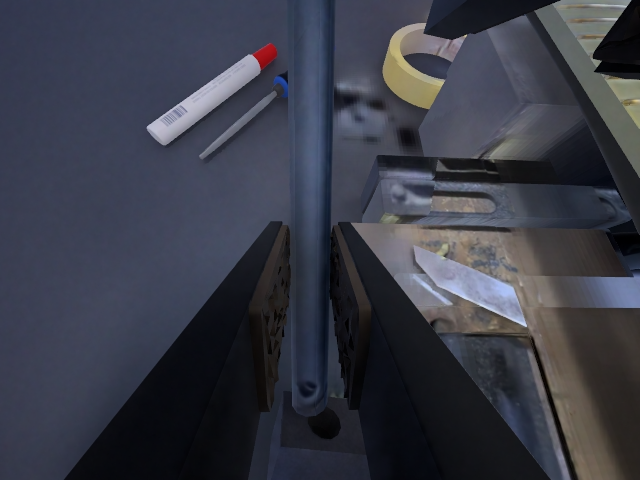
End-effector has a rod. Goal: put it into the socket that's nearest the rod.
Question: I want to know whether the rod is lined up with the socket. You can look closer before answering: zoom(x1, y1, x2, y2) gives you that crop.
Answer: zoom(200, 240, 440, 480)
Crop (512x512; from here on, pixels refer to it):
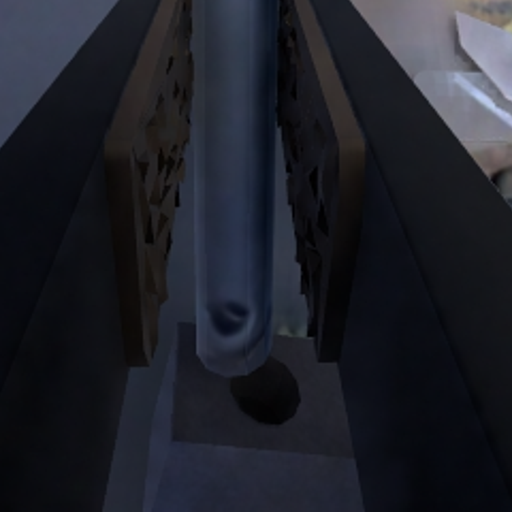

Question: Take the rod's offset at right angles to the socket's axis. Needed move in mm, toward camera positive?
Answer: -7 mm

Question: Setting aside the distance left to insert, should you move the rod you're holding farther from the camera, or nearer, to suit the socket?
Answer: Farther

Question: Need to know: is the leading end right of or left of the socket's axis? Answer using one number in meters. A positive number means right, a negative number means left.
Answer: -0.008

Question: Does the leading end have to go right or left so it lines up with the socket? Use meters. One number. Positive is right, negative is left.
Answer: 0.008

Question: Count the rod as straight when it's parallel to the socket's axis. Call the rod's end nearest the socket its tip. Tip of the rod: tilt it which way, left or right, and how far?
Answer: 12.9° to the left

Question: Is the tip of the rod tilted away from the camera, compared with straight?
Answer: Yes
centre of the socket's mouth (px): (264, 386)
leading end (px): (233, 341)
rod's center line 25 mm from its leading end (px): (234, 220)
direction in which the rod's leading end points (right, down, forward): [-0.01, 0.98, 0.18]

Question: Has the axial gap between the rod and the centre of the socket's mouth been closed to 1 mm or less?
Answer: no
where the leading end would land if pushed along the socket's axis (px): (217, 399)
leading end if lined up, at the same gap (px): (281, 330)
